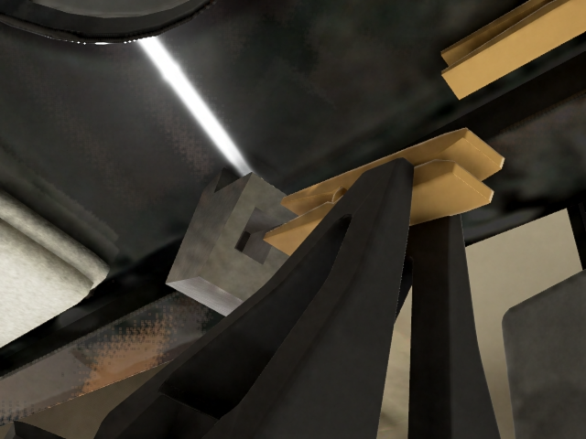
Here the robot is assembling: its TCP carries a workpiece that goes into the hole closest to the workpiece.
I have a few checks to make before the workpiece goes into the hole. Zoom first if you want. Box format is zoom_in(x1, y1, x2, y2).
zoom_in(190, 190, 360, 360)
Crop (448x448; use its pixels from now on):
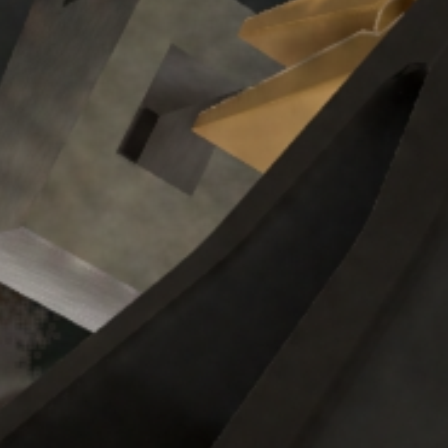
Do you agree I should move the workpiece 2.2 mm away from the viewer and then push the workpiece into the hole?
Not yet. That move goes the wrong way. Shift the workpiece 2.2 mm toward the viewer. Then slide it straight in.
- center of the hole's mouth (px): [181, 119]
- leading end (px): [255, 96]
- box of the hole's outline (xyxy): [116, 42, 243, 197]
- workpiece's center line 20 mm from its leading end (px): [341, 69]
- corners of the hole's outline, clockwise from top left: [171, 42], [243, 88], [191, 197], [116, 152]
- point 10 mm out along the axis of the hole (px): [216, 109]
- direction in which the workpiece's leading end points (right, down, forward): [-0.45, 0.15, 0.88]
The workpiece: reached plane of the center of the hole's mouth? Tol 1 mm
no
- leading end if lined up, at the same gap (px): [239, 101]
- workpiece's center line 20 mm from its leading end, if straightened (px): [342, 69]
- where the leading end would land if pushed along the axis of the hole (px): [196, 114]
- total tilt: 0°
